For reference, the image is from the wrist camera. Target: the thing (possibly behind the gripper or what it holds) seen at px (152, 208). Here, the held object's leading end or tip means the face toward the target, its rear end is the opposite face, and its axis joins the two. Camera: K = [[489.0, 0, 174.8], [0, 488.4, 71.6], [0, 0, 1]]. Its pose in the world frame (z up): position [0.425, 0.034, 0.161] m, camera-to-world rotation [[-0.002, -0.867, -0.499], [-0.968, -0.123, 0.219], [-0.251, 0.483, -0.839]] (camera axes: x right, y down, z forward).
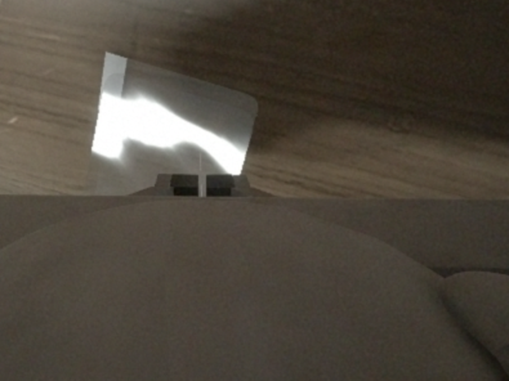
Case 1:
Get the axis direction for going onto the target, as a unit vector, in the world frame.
[0.00, 0.00, -1.00]

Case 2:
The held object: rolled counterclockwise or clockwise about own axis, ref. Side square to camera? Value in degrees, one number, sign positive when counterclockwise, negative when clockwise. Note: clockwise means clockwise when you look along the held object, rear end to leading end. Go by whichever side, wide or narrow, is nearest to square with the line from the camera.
11

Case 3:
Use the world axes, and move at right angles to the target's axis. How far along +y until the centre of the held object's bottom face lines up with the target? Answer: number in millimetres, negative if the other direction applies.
2.5

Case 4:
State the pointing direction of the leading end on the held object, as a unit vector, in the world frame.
[-0.25, 0.00, -0.97]

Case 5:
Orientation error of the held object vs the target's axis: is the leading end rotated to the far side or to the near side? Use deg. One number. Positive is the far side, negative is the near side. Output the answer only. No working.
14

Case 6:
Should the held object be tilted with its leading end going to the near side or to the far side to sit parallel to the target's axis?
near side

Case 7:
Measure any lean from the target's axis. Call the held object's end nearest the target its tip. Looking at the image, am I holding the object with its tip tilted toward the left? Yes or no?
No

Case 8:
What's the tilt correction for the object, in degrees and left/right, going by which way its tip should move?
4° left

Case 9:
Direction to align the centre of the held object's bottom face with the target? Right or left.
left

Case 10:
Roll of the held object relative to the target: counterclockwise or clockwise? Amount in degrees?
1° counterclockwise

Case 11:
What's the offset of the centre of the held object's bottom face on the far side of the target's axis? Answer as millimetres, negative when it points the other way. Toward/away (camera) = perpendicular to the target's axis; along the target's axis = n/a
0.4
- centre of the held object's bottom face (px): (140, 253)
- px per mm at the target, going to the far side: 1.5
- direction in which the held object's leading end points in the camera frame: [0.24, -0.25, 0.94]
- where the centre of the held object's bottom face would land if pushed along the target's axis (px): (157, 210)
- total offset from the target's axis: 2.8 mm
